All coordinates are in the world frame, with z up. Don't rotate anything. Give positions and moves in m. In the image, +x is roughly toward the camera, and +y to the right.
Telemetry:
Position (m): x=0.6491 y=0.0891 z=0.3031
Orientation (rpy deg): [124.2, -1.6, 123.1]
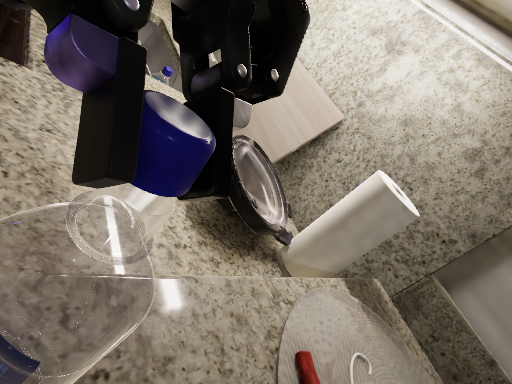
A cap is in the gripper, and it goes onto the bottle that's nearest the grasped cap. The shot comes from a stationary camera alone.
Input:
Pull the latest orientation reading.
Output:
[124.2, -1.6, 123.1]

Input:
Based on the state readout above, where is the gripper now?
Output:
x=0.6491 y=0.0891 z=0.3031

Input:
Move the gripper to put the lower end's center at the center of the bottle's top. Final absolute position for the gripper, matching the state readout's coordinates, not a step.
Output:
x=0.6492 y=0.0929 z=0.2944

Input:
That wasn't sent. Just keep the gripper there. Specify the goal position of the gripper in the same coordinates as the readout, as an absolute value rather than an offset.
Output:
x=0.6491 y=0.0891 z=0.3031
